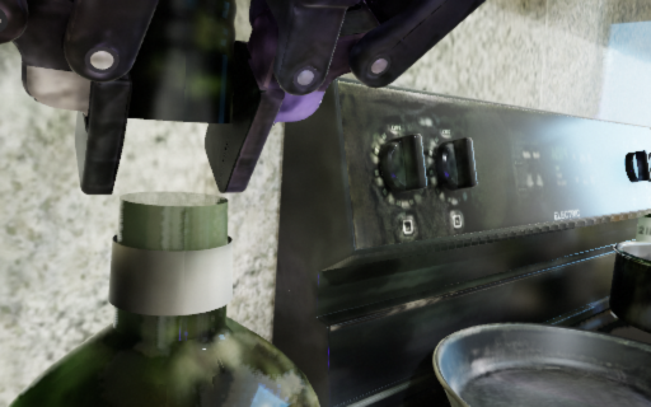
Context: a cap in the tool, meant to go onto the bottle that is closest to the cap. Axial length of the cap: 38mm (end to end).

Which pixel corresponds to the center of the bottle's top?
(175, 198)

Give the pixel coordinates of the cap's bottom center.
(171, 119)

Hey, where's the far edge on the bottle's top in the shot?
(175, 191)

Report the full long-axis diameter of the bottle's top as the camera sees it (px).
109 px

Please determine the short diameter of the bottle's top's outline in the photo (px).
15 px

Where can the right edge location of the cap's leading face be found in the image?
(232, 123)

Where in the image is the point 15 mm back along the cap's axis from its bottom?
(173, 59)

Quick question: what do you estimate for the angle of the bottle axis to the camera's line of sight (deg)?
82°

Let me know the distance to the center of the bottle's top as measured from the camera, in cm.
14.7 cm

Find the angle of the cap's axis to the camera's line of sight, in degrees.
88°

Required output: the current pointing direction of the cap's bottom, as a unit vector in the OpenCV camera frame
[-0.07, 0.98, 0.16]

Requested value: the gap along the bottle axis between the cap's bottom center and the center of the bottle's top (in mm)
20.1 mm

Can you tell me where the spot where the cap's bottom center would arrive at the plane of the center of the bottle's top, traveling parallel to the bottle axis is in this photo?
(169, 197)

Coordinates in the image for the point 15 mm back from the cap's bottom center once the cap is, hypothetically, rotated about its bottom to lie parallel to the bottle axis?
(173, 59)

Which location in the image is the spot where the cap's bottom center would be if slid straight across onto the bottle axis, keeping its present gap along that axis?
(177, 119)

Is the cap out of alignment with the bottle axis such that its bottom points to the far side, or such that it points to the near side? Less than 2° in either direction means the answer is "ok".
ok

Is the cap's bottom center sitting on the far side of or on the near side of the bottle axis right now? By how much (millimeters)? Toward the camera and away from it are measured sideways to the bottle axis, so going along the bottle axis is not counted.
Can't tell exactly from this view: somewhere between 2.0 mm to the near side and 9.0 mm to the far side. A closer look or another angle would help.

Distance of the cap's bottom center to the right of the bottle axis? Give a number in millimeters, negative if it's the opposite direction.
-1.4

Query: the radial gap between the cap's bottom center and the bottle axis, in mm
2.1 mm
